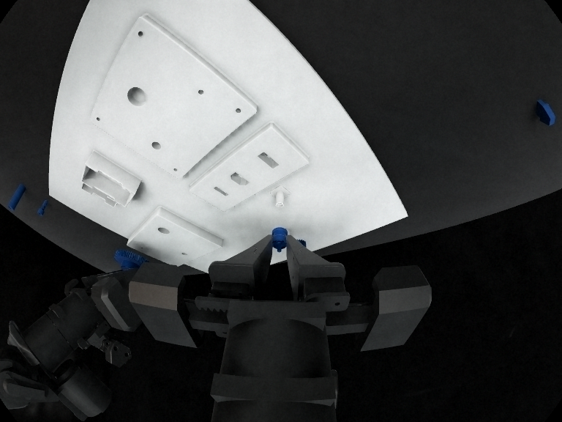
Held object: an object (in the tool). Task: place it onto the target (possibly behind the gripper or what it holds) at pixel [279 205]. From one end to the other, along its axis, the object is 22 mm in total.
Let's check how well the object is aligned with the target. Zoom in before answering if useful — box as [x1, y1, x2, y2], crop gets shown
[220, 190, 320, 290]
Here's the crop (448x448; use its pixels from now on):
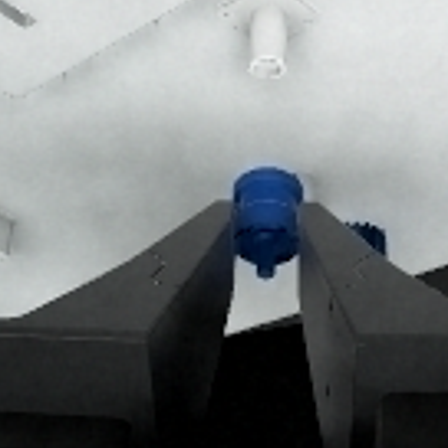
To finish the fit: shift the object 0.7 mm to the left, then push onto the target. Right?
Not yet. Tilt the object's tail end 13° away from the viewer, pivoting on its leading end. Then make that move, and push it straight on.
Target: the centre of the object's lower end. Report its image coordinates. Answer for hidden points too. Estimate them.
[268, 190]
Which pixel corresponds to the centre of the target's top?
[267, 69]
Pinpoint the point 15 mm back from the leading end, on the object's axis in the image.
[266, 246]
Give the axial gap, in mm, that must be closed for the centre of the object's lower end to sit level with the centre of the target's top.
30.9 mm
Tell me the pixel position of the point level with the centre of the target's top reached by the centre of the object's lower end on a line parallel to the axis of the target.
[270, 69]
